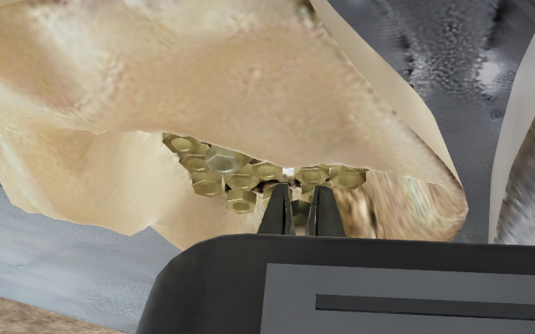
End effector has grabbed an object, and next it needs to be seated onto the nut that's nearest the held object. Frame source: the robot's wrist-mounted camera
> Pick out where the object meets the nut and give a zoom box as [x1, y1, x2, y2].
[200, 130, 350, 280]
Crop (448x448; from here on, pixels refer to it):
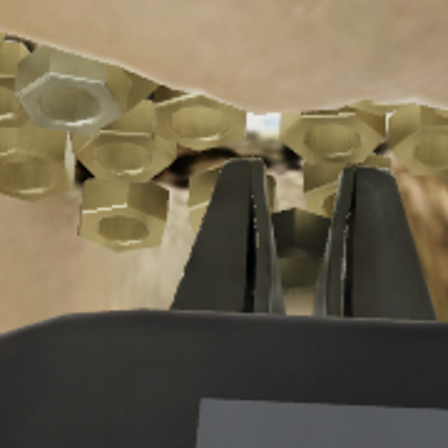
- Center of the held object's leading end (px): [294, 233]
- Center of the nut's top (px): [199, 124]
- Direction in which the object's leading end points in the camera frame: [0.05, -0.83, 0.55]
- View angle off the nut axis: 56.6°
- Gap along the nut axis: 9 mm
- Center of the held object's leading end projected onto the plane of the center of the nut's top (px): [296, 145]
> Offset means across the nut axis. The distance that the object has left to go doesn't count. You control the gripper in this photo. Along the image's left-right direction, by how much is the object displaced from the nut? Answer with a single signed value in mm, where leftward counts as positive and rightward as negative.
-8 mm
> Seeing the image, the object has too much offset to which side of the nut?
The right
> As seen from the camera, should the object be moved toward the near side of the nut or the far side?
near
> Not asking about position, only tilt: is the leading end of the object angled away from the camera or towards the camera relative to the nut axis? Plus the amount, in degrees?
0.3° towards
